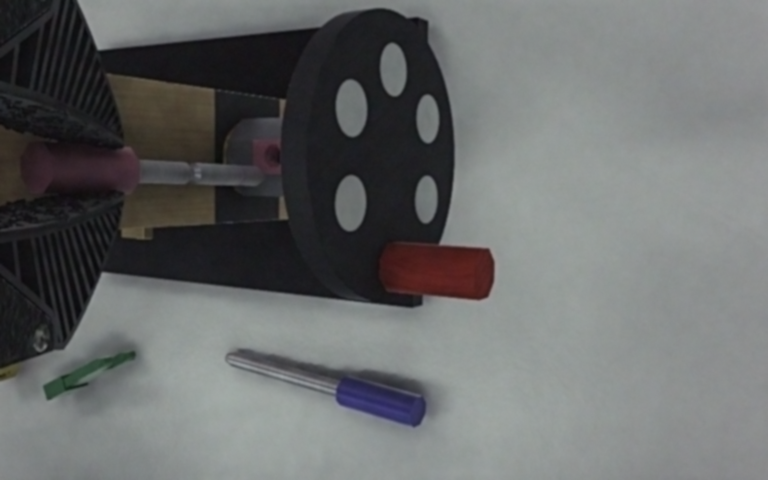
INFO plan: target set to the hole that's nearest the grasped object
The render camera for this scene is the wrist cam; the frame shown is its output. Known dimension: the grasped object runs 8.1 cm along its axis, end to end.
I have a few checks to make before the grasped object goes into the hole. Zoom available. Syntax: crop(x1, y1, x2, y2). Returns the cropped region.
crop(190, 120, 320, 250)
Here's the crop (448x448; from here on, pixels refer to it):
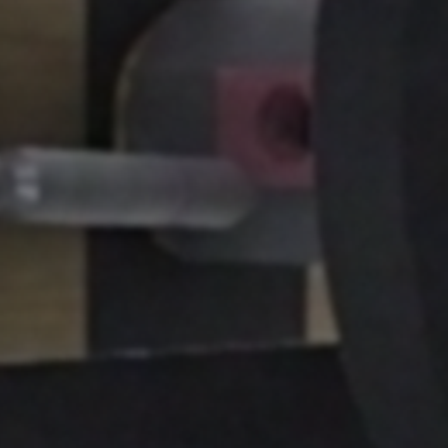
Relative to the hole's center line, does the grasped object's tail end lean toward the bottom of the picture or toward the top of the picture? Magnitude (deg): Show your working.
Leading end at (248, 194)
30 mm back along its center line: (15, 184)
If it were straight, that would be at (13, 191)
The difference has a component of 6.4 px toward the top of the picture
At about 12.04 px/mm, that's 6.4 / 12.04 = 0.5 mm
Its tail end leans asin(0.5 / 30) = 1° that way, so its leading end points toward the bottom of the picture
Final answer: up, 1°
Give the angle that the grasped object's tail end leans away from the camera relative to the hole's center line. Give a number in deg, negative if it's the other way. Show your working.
Leading end at (248, 194)
30 mm back along its center line: (15, 184)
If it were straight, that would be at (13, 191)
The difference has a component of 2.3 px nearer to the camera
At about 8.76 px/mm, that's 2.3 / 8.76 = 0.3 mm
Its tail end leans asin(0.3 / 30) = 1° that way, so its leading end points further from the camera
Final answer: -1
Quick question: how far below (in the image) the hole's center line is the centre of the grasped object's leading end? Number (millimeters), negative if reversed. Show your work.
Leading end at (248, 194), hole at (285, 126)
Gap along the axis ≈ 3.0 mm
Pushed straight in, it lands at (268, 194)
Its miss has a component of 68.2 px toward the bottom of the picture
Scale that way ≈ 10.74 px/mm
Offset = 68.2 / 10.74 = 6.4 mm
Final answer: 6.4
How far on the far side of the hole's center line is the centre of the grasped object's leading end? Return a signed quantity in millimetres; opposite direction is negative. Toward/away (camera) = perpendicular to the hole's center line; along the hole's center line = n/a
1.9
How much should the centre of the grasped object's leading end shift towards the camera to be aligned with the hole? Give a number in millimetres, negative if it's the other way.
1.9
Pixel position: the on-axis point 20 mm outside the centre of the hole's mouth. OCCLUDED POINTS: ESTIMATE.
(138, 120)
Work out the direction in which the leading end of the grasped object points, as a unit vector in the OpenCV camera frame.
[0.51, -0.04, 0.86]
